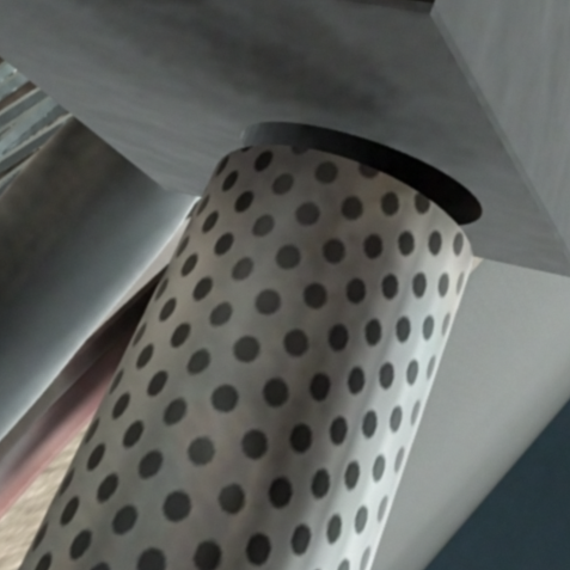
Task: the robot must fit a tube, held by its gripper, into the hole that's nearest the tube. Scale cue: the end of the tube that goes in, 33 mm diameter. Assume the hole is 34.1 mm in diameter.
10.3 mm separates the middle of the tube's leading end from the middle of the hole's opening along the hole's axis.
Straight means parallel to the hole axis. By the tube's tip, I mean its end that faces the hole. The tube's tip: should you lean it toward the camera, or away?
toward
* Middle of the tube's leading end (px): (343, 221)
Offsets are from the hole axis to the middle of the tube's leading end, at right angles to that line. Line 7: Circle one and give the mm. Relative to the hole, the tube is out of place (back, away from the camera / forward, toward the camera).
Forward, toward the camera, 15.2 mm
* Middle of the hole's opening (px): (361, 177)
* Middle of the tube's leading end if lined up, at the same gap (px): (336, 248)
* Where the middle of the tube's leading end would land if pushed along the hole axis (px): (370, 144)
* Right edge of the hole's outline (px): (480, 217)
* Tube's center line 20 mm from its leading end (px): (279, 375)
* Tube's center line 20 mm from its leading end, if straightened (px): (285, 385)
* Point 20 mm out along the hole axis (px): (311, 320)
